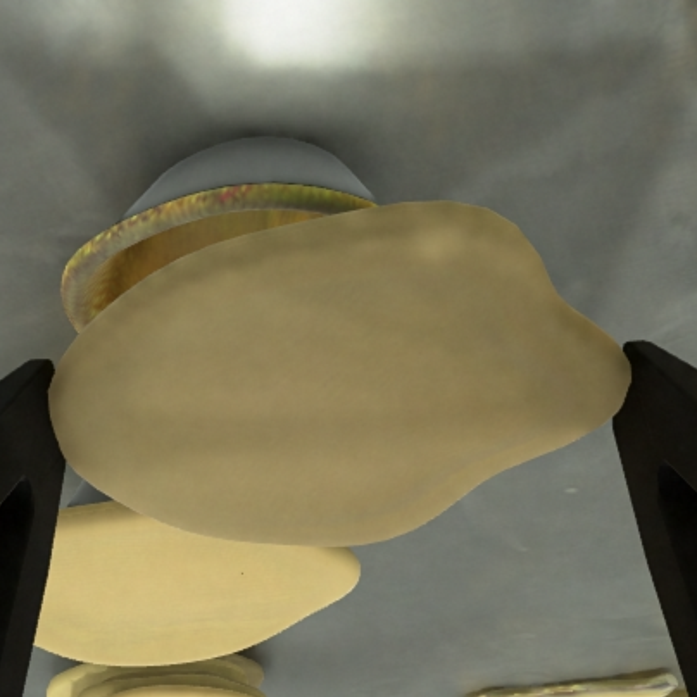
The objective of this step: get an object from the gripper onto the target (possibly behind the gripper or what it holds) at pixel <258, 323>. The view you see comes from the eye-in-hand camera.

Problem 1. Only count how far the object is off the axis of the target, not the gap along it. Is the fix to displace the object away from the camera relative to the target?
Yes
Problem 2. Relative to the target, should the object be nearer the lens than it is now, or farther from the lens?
Farther
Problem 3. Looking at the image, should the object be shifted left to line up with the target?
Yes
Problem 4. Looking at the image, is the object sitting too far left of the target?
No
